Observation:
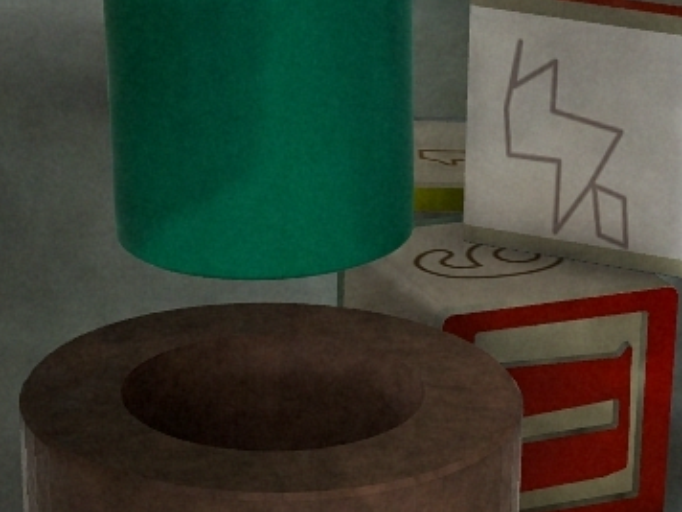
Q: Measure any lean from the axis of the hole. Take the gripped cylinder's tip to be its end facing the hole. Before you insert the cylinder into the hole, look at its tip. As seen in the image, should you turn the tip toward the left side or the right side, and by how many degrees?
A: The left side, 2 degrees
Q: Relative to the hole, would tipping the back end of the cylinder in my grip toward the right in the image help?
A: Yes
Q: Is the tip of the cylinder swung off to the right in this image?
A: Yes.
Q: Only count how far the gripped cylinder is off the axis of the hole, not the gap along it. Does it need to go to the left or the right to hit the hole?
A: right
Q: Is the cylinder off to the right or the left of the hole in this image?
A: The left
